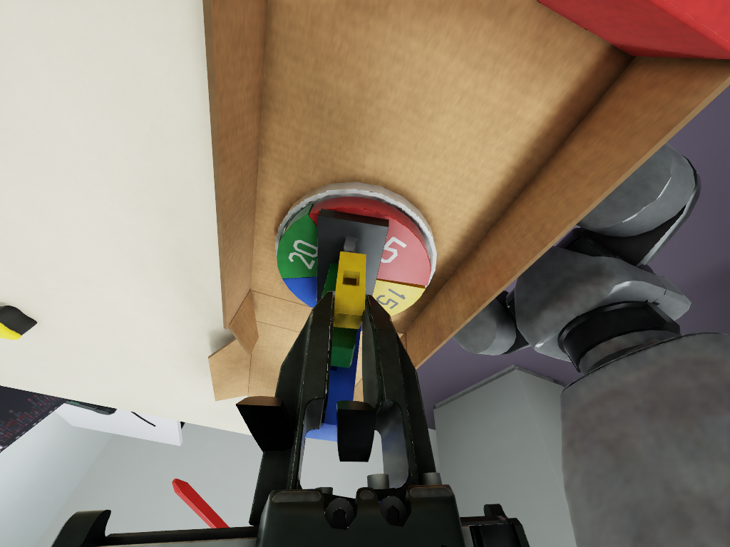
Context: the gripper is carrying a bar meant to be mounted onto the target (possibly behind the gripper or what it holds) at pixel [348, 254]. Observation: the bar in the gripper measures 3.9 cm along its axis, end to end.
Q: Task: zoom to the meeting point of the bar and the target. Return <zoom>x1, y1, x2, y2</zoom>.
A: <zoom>310, 240, 410, 340</zoom>
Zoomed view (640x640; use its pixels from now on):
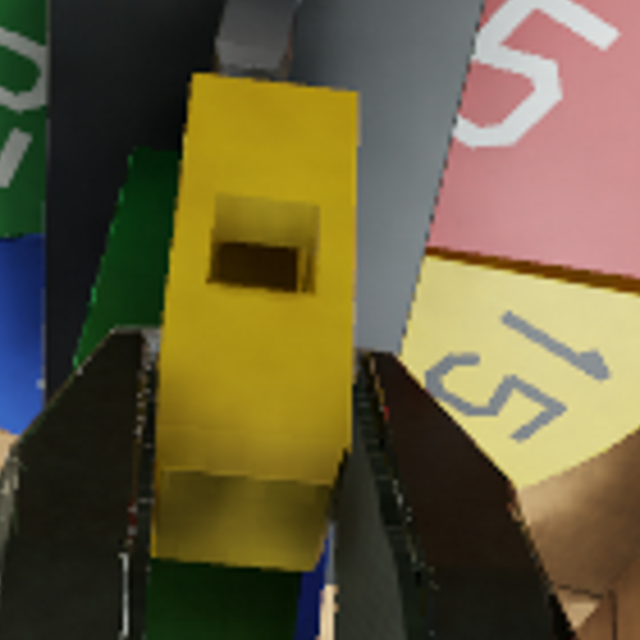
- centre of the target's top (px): (246, 89)
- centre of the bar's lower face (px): (267, 138)
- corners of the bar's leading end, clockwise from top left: (193, 70), (358, 89), (335, 201), (181, 184)
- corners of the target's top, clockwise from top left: (216, 58), (282, 69), (275, 120), (210, 109)
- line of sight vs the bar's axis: 44.9 deg
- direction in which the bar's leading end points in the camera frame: [0.02, -0.74, 0.68]
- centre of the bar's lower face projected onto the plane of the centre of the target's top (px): (270, 120)

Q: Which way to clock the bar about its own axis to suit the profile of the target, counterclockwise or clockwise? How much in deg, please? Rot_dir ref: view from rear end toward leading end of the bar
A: 0.6 deg counterclockwise

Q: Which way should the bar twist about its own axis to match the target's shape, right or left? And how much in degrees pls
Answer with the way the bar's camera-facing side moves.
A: 0.6 deg left

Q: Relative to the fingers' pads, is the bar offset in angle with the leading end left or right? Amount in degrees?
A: 2.7 deg right

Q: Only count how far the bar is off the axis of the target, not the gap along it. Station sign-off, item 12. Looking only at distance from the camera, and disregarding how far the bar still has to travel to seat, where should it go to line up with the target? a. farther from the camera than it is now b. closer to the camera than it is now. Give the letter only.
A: b

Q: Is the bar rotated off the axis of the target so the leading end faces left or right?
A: left

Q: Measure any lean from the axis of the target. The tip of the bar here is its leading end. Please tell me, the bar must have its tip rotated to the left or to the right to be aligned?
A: To the right.

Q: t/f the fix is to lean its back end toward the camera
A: true

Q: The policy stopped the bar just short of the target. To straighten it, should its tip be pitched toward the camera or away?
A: Its tip should be pitched away from the camera.
